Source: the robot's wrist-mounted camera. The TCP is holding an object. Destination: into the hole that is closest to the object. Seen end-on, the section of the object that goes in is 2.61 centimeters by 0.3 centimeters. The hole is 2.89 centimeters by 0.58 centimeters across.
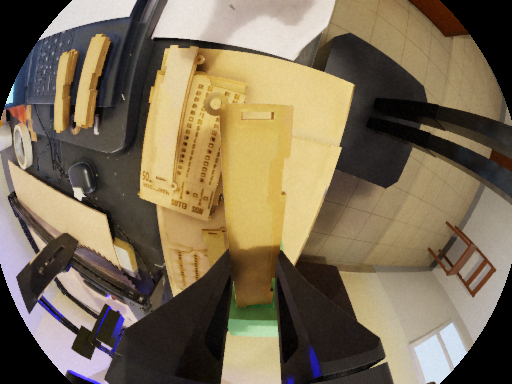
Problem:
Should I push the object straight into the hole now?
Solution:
No. Turn the object 9.8 degrees clockwise, as seen from its back end. Then slide it straight in.
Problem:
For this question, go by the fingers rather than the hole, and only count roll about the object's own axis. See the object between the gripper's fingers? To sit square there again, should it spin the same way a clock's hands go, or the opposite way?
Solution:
It should spin the same way as a clock's hands, by 8.9°.
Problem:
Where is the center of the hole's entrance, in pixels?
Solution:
(254,304)
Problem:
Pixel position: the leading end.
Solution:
(253,304)
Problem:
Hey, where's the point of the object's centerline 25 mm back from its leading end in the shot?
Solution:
(254,287)
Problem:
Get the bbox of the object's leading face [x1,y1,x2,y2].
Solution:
[236, 301, 271, 307]
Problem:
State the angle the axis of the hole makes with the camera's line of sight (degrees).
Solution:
27.8
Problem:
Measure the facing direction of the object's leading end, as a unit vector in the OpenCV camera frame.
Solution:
[-0.01, 0.88, 0.47]
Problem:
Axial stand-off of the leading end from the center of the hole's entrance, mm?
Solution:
0.7 mm
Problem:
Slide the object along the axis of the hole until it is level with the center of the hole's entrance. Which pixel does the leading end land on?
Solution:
(253,304)
